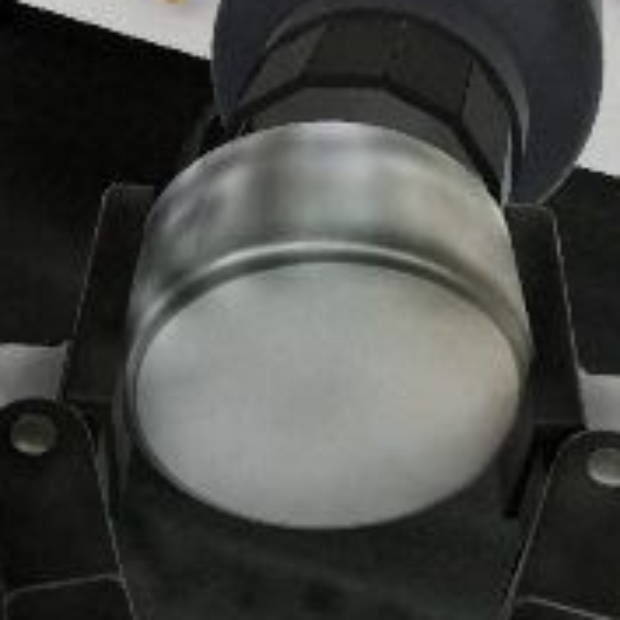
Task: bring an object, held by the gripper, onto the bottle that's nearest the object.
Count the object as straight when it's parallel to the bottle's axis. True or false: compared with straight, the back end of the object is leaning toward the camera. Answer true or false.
false

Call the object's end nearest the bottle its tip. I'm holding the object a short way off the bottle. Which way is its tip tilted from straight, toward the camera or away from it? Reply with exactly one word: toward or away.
toward

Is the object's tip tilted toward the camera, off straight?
Yes.

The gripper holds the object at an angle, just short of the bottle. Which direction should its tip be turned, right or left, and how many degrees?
Right, 14.5 degrees

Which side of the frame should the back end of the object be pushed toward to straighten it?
Left

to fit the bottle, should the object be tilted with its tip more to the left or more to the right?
right

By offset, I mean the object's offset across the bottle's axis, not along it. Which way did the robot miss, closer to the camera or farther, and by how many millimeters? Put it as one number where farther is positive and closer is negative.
+2 mm

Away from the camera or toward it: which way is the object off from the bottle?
away
